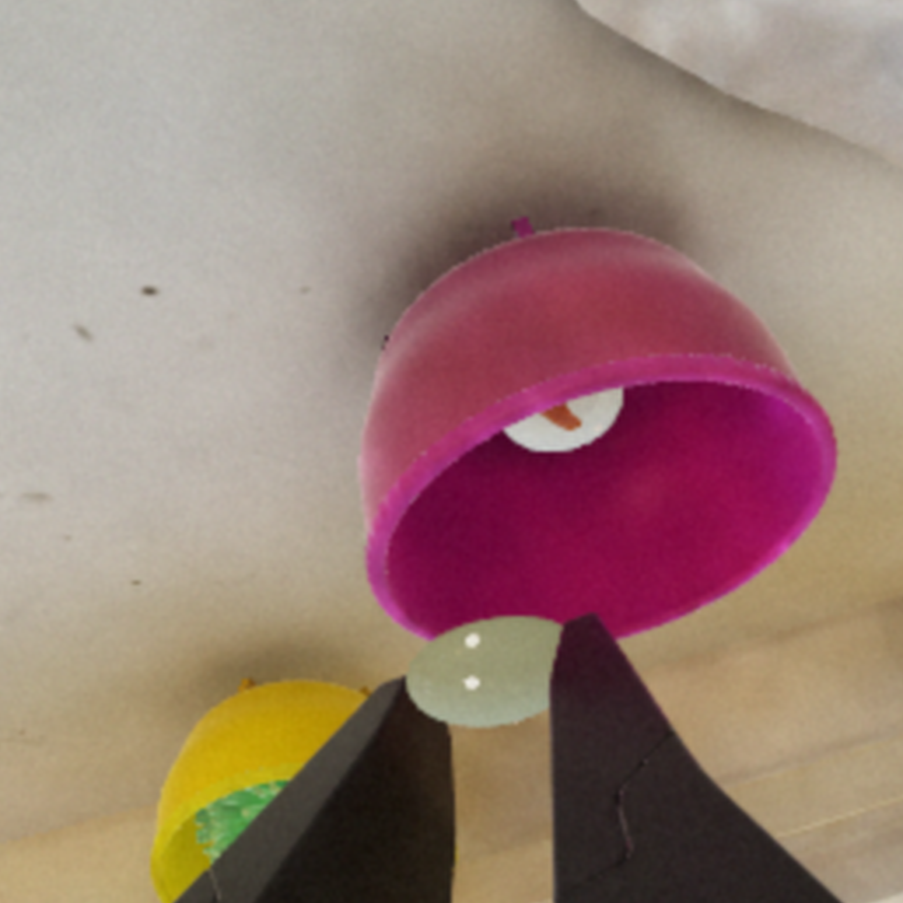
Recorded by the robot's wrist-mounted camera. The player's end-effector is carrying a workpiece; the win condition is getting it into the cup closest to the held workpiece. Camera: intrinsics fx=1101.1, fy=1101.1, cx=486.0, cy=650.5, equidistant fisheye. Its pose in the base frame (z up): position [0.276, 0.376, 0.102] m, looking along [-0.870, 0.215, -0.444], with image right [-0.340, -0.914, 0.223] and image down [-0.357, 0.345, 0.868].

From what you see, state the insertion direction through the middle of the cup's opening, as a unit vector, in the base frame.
[0.00, 0.00, -1.00]
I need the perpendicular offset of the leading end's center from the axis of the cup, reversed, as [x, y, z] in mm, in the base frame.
[-5.4, -16.6, 0.0]
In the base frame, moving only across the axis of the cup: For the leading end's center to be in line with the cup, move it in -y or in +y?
-y
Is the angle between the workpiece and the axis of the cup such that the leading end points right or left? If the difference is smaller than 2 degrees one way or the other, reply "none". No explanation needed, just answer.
right
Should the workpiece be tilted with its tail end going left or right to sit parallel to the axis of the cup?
right
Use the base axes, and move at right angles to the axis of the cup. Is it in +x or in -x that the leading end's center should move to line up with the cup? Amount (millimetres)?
-x, 5.4 mm
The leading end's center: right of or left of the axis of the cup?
left
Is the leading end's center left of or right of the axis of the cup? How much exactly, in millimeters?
left, 17.2 mm
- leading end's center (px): (490, 648)
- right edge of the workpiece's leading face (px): (573, 628)
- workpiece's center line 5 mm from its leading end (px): (498, 688)
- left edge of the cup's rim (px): (394, 601)
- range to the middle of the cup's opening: 13.2 cm
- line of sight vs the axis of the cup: 60 degrees
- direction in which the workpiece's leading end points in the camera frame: [-0.17, -0.89, 0.41]
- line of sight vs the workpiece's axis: 65 degrees
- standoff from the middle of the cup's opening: 11.1 mm
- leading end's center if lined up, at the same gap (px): (638, 615)
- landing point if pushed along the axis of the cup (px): (469, 566)
